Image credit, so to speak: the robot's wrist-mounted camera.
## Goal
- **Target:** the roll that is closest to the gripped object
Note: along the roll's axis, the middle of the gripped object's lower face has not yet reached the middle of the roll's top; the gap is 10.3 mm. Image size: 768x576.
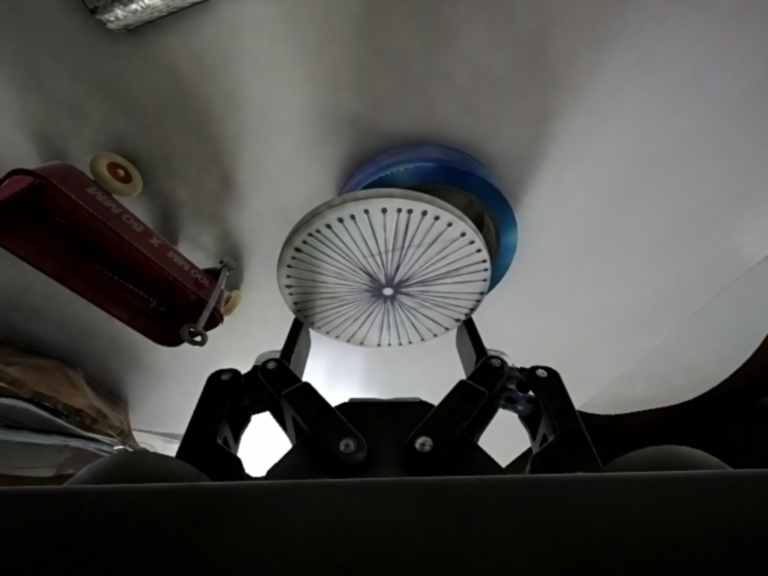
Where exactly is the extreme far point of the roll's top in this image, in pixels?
(424,320)
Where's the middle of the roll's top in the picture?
(421,256)
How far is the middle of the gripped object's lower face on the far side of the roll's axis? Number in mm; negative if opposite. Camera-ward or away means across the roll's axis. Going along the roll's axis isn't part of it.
+3.5
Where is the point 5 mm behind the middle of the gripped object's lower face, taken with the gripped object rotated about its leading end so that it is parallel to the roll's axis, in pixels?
(384,284)
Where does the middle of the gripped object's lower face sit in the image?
(384,278)
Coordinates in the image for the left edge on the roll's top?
(328,265)
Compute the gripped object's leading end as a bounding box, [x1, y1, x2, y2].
[279, 186, 487, 338]
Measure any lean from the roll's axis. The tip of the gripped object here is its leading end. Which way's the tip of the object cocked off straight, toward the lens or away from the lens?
Toward
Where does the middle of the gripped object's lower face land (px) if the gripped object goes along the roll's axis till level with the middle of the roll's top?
(383,265)
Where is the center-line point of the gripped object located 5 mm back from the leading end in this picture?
(384,285)
